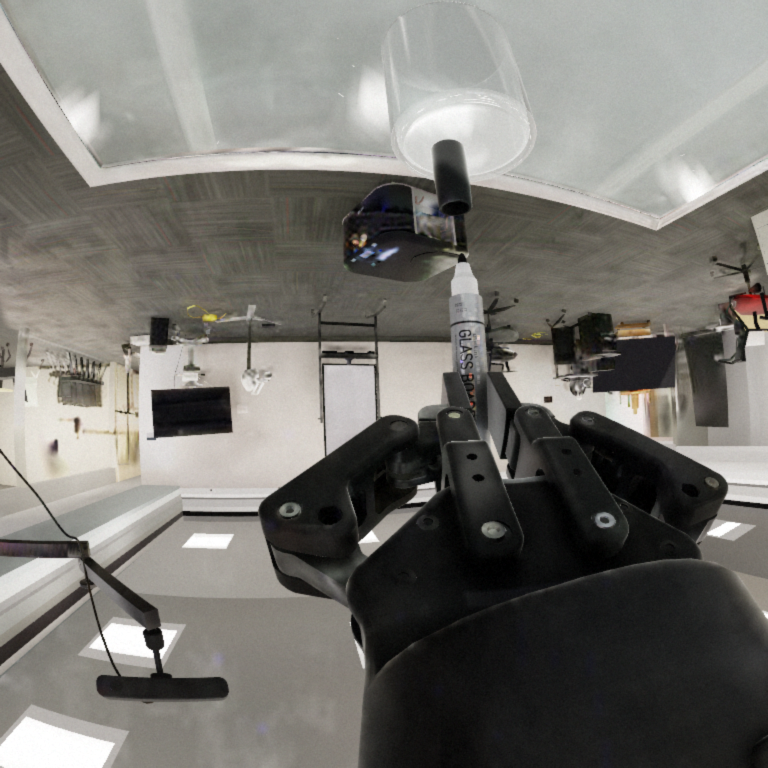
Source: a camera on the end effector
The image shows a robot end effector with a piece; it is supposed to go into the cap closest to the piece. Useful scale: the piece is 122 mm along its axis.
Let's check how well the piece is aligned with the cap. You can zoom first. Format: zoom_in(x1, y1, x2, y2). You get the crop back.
zoom_in(360, 200, 530, 370)
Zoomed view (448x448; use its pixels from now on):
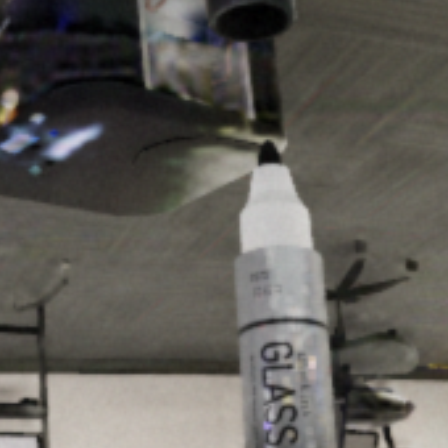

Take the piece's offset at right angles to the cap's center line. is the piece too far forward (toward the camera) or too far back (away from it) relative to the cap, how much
too far back, 9.8 mm

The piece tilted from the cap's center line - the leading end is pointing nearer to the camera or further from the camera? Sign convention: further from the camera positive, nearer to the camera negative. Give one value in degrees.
4
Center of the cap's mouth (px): (252, 22)
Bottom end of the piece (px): (267, 140)
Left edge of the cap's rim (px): (215, 25)
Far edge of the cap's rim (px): (254, 39)
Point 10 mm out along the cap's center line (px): (258, 69)
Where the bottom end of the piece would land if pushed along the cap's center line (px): (256, 47)
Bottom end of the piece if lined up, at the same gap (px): (263, 118)
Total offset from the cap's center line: 9.8 mm
